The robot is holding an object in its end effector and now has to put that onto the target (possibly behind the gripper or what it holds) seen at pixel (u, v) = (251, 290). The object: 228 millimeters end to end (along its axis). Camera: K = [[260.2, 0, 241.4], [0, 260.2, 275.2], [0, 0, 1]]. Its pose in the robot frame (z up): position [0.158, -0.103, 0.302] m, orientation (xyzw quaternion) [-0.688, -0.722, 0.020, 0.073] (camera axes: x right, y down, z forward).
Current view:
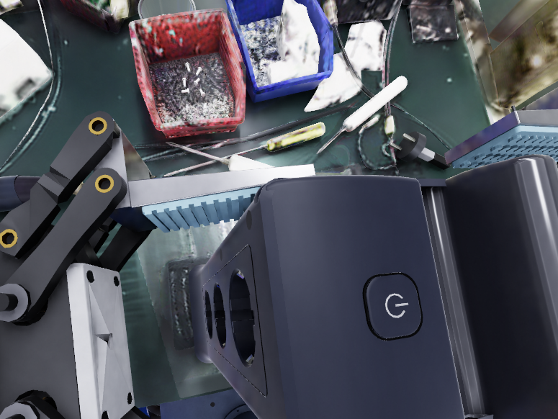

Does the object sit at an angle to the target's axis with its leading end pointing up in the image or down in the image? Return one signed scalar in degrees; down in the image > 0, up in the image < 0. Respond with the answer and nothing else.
0
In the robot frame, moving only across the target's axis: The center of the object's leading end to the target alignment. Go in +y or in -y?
+y
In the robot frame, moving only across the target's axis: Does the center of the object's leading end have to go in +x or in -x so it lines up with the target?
-x
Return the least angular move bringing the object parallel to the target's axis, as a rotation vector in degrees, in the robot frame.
[9, 1, 0]
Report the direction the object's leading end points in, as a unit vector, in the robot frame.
[0.01, -0.15, -0.99]
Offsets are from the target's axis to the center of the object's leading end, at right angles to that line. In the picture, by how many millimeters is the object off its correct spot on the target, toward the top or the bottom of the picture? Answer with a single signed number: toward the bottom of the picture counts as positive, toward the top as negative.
+21.6 mm
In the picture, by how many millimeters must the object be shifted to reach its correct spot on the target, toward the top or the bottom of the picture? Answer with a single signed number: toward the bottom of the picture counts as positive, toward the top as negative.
-21.6 mm
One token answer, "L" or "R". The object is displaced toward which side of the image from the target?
L
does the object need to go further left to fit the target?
no
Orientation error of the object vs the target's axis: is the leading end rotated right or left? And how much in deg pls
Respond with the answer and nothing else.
left, 9°
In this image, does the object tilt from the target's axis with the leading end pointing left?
yes
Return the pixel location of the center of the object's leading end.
[241, 308]
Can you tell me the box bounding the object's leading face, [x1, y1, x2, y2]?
[187, 258, 294, 365]
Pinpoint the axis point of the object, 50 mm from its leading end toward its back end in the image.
[254, 308]
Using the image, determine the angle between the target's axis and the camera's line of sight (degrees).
8°
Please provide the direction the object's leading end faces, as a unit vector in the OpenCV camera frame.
[-0.23, 0.13, 0.97]
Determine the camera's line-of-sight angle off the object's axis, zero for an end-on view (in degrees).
13°
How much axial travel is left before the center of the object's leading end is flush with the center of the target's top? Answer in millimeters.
Hard to tell from nearly end-on: probably 0 to 30 mm. A look from the side would settle it.
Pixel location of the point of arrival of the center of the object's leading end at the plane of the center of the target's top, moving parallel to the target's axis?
[240, 308]
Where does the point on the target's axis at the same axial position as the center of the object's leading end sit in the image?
[253, 288]
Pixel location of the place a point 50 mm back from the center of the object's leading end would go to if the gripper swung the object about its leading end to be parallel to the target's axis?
[246, 308]
